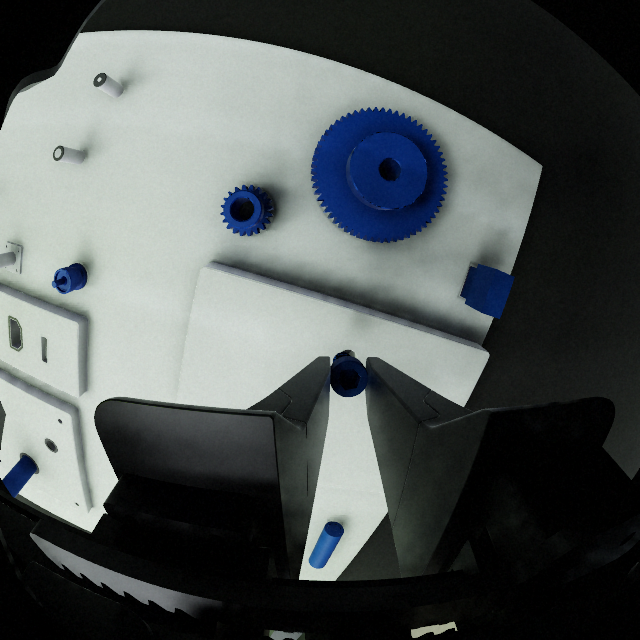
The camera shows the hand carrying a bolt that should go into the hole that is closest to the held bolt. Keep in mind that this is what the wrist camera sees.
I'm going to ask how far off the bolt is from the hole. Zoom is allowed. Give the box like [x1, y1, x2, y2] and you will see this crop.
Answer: [270, 300, 390, 420]
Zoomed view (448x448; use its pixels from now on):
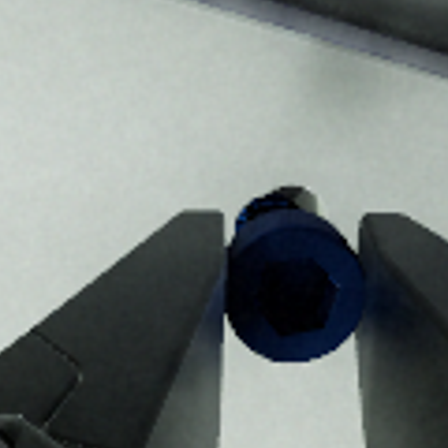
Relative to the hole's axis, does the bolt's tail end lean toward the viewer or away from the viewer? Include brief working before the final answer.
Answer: If it were straight, the bolt would be seen about 26° from end-on
It's seen about 13° from end-on
Its tail end leans 26 - 13 = 13° toward the viewer, so its leading end points away from the viewer
Answer: toward
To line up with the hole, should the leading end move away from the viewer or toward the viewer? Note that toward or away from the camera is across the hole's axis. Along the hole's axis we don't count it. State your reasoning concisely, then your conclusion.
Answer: Leading end at (270, 229), hole at (289, 219)
Gap along the axis ≈ 15.8 mm
Pushed straight in, it lands at (252, 175)
Its miss has a component of 54.0 px toward the viewer
Scale that way ≈ 7.37 px/mm
Offset = 54.0 / 7.37 = 7.3 mm
Answer: away
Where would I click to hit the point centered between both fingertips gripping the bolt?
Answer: (287, 267)
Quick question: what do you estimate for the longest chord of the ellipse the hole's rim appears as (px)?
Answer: 72 px
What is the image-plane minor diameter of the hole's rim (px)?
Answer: 64 px
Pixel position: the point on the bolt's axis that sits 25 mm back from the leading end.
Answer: (292, 286)
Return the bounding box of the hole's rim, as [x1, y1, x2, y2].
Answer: [253, 186, 325, 252]
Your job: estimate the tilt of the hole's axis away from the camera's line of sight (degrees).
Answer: 26°
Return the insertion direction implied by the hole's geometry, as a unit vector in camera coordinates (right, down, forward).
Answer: [-0.07, -0.30, 0.95]
